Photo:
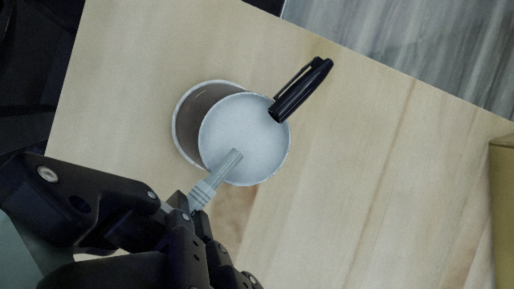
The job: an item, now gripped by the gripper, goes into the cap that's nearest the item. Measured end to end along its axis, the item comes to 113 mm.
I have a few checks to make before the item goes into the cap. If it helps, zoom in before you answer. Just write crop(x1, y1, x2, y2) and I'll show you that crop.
crop(200, 100, 310, 210)
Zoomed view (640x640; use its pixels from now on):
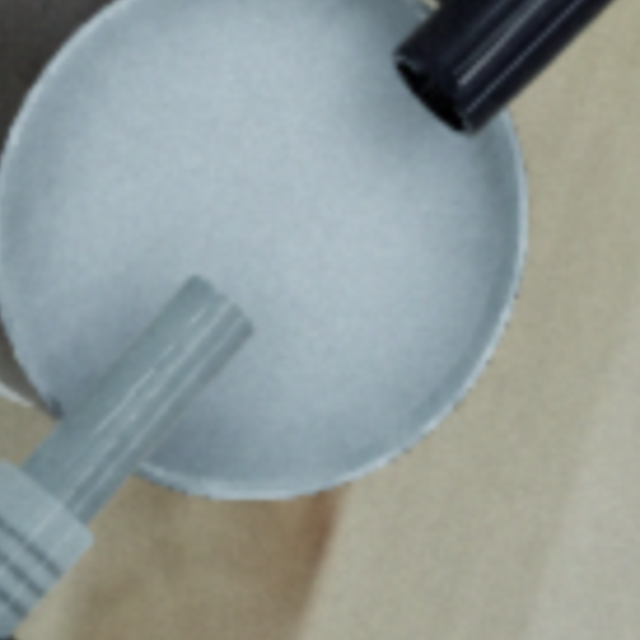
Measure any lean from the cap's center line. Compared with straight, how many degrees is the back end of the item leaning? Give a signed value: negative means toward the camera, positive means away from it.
-11°
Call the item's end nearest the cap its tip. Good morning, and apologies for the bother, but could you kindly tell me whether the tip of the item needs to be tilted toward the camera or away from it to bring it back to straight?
Toward
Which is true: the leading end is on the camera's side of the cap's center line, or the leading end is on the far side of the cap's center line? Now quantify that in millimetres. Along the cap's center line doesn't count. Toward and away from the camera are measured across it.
Hard to tell from this view: probably between 3.0 mm to the camera's side and 8.0 mm to the far side. I'd look again from closer, or from another side.
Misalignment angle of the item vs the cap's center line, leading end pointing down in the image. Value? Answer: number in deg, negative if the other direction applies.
-4
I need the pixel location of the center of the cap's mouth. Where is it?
[431, 96]
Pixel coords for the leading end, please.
[221, 304]
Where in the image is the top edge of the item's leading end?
[189, 276]
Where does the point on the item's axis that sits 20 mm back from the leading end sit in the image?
[93, 450]
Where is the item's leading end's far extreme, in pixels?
[215, 311]
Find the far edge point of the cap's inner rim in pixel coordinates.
[424, 103]
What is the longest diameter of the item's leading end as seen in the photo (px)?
86
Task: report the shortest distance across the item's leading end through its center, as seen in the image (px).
19
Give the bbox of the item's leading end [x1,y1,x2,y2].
[189, 275, 254, 333]
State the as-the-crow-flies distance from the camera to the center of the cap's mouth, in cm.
18.7 cm
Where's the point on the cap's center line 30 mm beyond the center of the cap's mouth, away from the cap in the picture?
[230, 294]
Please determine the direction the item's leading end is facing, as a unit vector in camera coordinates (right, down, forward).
[0.63, -0.73, 0.28]
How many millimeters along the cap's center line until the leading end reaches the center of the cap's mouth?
31.4 mm
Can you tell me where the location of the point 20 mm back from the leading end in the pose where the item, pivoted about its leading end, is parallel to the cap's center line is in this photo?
[82, 441]
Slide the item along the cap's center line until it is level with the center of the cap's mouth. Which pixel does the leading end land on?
[434, 95]
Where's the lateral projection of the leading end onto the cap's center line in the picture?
[220, 304]
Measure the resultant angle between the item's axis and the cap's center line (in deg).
12
